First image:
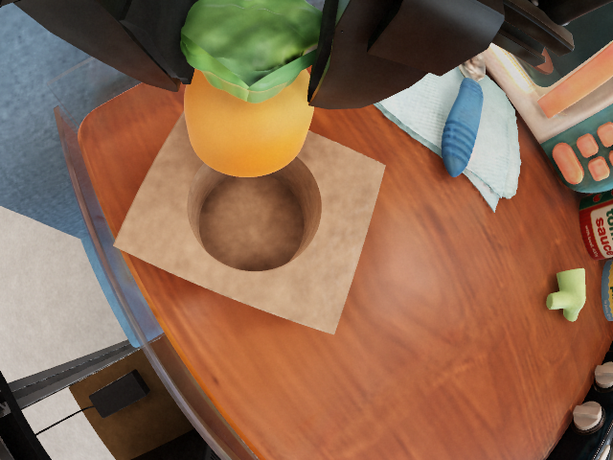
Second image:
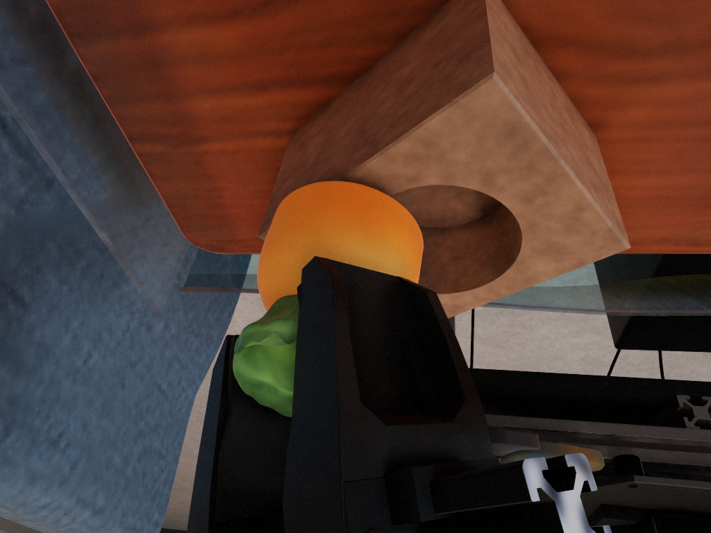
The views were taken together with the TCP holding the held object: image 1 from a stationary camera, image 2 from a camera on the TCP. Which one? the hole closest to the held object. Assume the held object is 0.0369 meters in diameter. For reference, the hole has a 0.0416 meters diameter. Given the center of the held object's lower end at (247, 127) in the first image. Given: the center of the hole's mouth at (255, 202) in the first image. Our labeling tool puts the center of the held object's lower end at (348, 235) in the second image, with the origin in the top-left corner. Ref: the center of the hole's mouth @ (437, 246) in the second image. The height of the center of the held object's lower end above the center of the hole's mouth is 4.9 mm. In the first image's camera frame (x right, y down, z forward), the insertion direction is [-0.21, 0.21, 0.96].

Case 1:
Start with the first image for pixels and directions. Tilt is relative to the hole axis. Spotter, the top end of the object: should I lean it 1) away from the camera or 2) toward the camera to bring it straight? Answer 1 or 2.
2
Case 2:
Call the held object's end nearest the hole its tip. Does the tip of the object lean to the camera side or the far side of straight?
It leans to the camera side, by 4°.
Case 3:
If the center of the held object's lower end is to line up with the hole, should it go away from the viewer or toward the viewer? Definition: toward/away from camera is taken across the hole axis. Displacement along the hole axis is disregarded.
Toward
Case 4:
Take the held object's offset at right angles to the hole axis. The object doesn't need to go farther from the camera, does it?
No, it doesn't.
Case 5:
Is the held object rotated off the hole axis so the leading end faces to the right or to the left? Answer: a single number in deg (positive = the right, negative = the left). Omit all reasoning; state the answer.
1
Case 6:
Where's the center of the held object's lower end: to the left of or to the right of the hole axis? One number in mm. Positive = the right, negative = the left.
-5
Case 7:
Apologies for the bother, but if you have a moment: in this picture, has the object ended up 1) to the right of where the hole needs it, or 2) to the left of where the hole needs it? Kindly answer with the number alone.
2
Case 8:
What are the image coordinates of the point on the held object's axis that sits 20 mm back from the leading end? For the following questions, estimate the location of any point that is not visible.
(250, 84)
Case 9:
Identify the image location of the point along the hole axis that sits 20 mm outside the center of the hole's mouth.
(259, 177)
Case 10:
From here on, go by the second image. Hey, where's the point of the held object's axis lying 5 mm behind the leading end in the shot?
(344, 250)
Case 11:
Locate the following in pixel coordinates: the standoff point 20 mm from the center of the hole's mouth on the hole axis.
(437, 309)
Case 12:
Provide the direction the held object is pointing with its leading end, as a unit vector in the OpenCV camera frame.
[0.18, -0.75, 0.64]
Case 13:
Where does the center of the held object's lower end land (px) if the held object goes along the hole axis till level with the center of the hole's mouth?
(350, 221)
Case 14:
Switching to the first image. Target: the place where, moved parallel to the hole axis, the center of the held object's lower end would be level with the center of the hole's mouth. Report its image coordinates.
(246, 135)
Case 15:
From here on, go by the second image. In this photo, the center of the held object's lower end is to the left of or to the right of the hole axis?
Left
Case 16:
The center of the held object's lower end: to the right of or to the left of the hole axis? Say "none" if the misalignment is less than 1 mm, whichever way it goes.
Left
